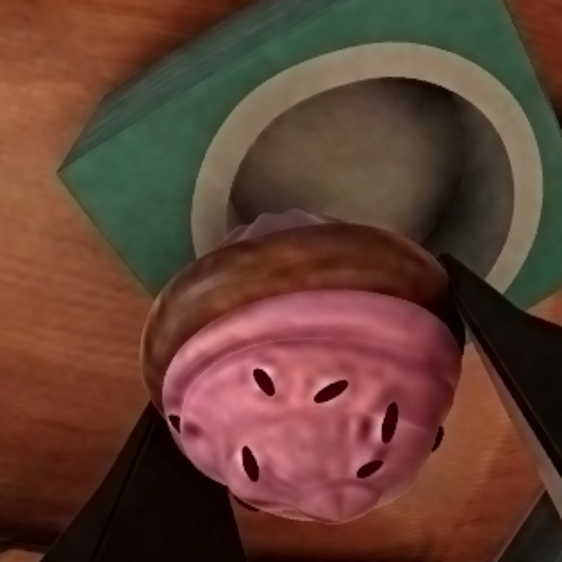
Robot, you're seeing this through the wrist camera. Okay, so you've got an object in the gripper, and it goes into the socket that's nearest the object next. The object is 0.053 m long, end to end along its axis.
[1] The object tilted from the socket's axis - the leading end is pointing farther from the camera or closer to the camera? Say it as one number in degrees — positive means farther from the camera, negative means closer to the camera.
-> -11
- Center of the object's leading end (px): (287, 264)
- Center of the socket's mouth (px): (376, 220)
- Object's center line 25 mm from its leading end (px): (307, 365)
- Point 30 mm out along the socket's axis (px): (418, 305)
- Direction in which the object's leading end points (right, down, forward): [-0.17, -0.51, 0.85]
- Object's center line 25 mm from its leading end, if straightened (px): (303, 344)
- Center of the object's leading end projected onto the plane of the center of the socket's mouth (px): (285, 253)
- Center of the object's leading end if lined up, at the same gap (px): (381, 230)
